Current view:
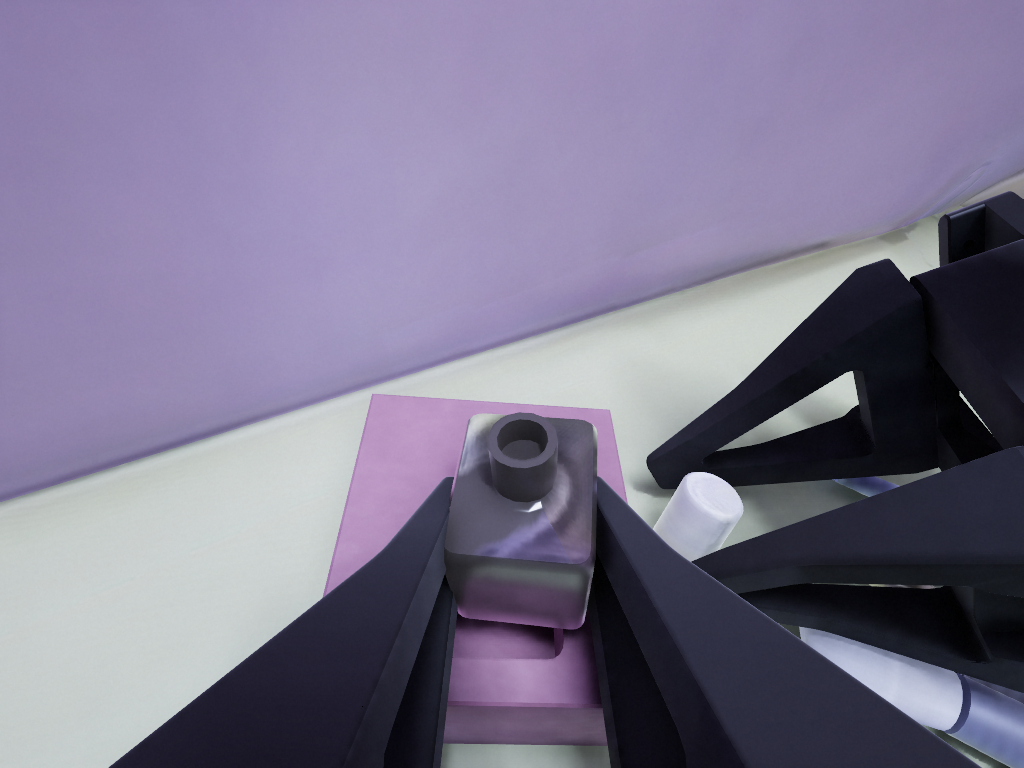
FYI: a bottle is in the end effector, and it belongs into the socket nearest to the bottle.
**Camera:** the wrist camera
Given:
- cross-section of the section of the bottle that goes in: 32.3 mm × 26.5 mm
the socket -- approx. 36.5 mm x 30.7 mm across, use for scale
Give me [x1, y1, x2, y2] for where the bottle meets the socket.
[270, 340, 640, 710]
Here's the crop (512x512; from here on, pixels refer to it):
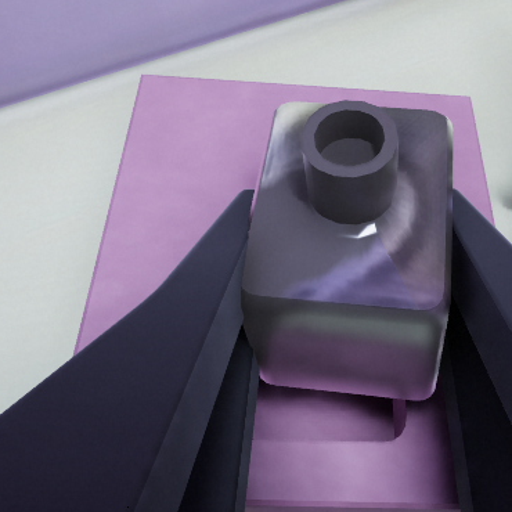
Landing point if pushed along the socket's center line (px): (352, 303)
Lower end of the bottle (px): (355, 294)
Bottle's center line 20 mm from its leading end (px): (357, 229)

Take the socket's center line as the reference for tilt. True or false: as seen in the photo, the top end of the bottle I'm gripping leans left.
True

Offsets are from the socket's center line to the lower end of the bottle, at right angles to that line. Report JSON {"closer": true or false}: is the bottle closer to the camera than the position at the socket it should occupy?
{"closer": false}

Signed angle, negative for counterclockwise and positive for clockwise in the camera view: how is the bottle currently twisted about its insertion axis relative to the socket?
7°
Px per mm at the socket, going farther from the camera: 5.9
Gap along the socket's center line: 3.1 mm

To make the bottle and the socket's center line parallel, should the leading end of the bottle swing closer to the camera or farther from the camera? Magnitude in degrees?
4 deg closer

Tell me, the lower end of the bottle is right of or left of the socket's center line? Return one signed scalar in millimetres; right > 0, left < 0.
7.0
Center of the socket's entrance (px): (304, 319)

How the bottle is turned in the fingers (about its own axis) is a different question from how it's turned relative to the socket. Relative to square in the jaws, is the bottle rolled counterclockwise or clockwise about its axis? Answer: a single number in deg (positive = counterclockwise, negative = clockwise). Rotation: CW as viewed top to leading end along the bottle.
-7
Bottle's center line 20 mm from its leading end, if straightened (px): (373, 223)
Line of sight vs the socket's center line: 27 deg
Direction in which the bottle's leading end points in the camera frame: [0.00, 0.68, 0.73]
